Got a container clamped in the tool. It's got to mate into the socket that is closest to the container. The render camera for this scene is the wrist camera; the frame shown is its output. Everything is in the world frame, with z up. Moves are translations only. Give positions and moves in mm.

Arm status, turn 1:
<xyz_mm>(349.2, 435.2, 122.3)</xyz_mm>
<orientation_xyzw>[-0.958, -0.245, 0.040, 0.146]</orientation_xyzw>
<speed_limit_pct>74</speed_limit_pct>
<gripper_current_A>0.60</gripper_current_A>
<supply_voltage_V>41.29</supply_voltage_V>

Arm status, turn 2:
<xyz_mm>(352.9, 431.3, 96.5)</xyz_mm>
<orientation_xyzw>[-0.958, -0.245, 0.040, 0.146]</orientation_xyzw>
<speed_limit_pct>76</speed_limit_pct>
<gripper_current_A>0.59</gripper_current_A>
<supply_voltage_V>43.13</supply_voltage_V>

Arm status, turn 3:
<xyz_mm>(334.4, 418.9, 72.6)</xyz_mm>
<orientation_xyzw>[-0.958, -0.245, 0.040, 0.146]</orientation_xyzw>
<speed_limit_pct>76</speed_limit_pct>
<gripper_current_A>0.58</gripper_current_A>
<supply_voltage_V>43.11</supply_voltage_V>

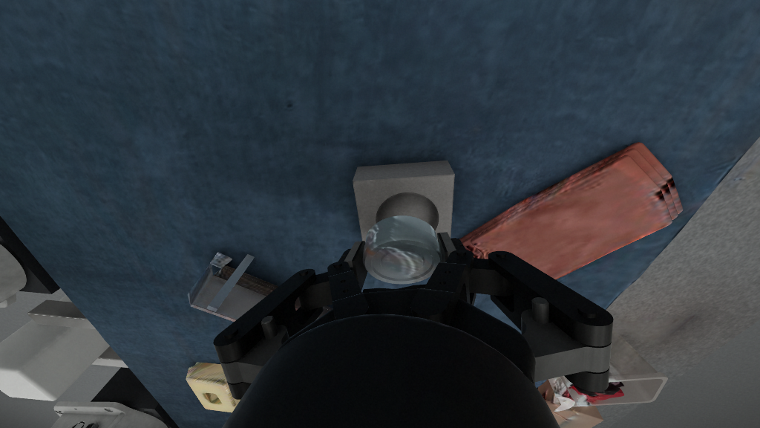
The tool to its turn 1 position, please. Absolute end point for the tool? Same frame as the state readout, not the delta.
(349.2, 435.2, 122.3)

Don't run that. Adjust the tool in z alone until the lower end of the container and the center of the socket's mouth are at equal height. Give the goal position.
(334.4, 418.9, 38.8)

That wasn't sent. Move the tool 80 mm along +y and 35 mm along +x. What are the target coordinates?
(369.4, 498.9, 72.6)
